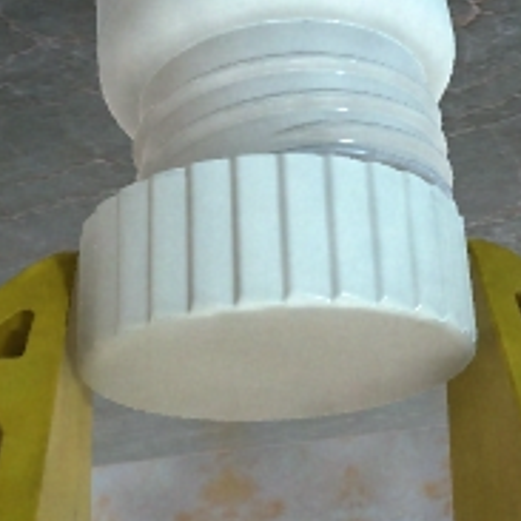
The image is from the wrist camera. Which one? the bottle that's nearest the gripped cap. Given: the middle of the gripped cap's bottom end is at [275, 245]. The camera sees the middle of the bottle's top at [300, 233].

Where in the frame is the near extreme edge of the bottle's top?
[293, 156]

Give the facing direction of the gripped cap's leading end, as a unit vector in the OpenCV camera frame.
[-0.08, -0.91, 0.41]

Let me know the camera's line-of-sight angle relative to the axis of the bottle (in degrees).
65

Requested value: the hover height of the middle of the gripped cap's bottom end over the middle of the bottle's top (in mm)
3

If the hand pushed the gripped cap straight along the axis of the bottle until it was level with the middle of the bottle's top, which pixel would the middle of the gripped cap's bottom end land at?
[273, 224]

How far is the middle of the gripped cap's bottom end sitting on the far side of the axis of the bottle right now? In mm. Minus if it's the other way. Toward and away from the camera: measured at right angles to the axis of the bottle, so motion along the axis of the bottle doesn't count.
-3

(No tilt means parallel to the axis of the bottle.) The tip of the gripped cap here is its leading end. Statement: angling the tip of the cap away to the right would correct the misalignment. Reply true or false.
false

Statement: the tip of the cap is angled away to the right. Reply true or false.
true
